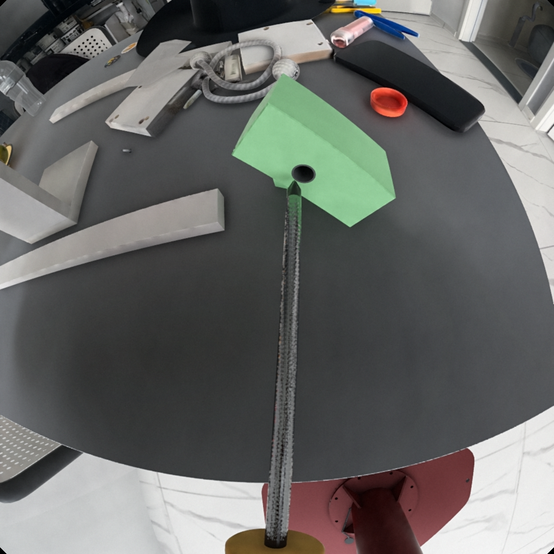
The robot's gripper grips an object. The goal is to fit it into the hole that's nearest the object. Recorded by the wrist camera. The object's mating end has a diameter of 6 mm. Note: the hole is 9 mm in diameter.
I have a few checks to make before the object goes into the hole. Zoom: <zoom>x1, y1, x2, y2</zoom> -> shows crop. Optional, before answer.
<zoom>240, 140, 340, 240</zoom>
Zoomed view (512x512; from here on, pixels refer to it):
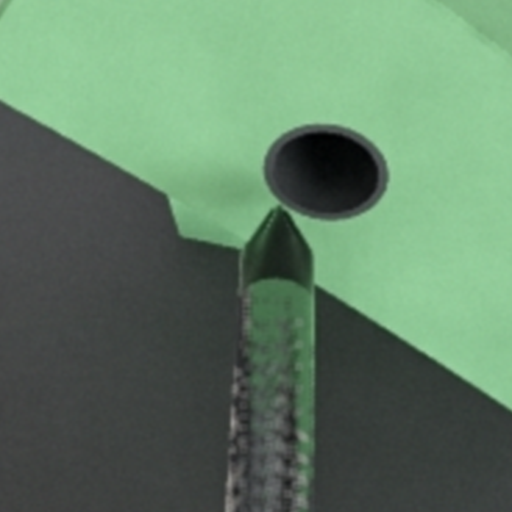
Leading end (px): (279,210)
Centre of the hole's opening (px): (325,173)
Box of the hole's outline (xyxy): [272, 131, 379, 213]
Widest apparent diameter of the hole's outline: 107 px
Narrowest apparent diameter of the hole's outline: 81 px
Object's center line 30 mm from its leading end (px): (269,481)
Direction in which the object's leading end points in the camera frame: [0.06, -0.86, 0.50]
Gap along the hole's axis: 3 mm
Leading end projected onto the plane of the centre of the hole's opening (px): (282,191)
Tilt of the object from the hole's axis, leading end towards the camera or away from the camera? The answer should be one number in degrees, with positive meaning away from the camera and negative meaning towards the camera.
0.9
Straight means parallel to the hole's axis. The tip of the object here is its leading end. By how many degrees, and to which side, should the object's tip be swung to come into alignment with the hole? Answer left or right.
5.3 degrees, right
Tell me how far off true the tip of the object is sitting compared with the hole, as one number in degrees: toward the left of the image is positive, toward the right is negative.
5.3°
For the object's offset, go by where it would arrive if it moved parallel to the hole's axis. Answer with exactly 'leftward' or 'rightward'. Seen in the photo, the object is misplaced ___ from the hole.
leftward
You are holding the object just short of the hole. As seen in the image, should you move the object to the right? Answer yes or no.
Yes
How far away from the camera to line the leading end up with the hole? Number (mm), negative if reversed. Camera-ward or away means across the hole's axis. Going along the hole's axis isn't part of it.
-3
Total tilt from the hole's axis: 5.4 deg
